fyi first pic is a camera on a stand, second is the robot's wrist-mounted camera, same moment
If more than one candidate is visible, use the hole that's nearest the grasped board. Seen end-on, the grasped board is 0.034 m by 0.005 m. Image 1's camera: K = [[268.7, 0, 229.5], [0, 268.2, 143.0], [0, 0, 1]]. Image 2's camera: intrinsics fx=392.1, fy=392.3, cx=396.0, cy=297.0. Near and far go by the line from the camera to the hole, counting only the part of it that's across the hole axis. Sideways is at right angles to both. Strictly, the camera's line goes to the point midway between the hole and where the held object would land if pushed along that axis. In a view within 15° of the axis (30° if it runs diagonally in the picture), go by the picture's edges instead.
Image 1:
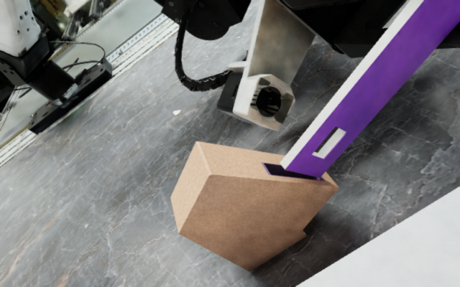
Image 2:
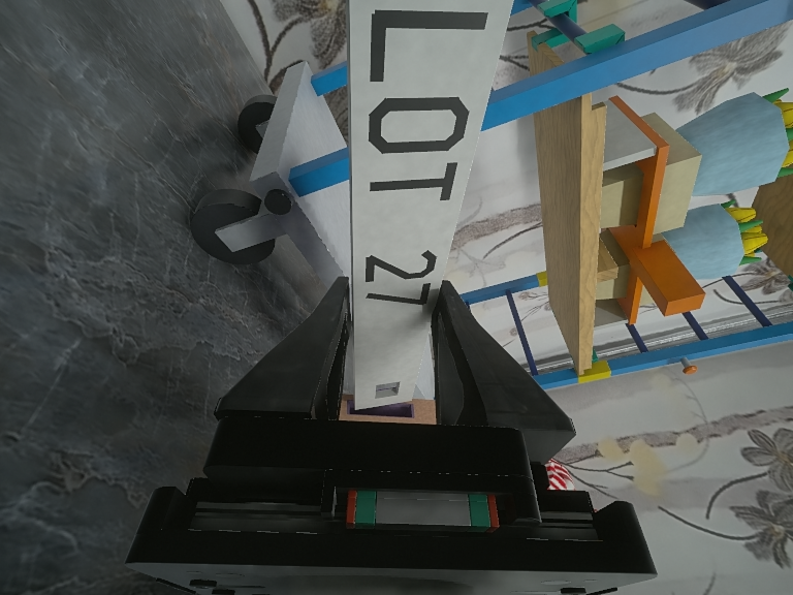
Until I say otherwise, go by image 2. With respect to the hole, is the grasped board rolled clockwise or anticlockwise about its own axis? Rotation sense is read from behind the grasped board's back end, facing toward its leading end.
anticlockwise
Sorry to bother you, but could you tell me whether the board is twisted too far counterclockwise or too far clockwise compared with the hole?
Counterclockwise
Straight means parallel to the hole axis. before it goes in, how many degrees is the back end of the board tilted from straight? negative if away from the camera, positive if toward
+7°
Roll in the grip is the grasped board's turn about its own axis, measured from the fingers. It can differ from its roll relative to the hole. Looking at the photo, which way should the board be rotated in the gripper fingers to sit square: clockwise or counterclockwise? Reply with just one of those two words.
clockwise
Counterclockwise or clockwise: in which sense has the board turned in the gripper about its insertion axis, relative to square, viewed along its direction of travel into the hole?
Counterclockwise
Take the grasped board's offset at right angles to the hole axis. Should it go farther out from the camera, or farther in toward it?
Farther in toward the camera, 2.9 mm.
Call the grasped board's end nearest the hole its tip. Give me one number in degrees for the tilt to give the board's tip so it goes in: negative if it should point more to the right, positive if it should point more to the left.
+8°
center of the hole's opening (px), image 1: (295, 172)
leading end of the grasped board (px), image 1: (301, 171)
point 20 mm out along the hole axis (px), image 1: (316, 142)
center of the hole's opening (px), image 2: (381, 409)
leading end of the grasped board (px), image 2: (382, 401)
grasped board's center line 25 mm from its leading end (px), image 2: (385, 382)
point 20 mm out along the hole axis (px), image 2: (388, 392)
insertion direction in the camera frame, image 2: [-0.25, 0.65, 0.72]
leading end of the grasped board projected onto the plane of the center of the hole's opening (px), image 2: (381, 404)
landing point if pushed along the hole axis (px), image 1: (297, 176)
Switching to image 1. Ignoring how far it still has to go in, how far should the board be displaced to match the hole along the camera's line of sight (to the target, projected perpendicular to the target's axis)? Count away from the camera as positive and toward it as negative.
+2.2 mm
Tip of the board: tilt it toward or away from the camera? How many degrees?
Away, 10°
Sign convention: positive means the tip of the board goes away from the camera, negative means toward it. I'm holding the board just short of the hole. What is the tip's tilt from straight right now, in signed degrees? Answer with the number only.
-10
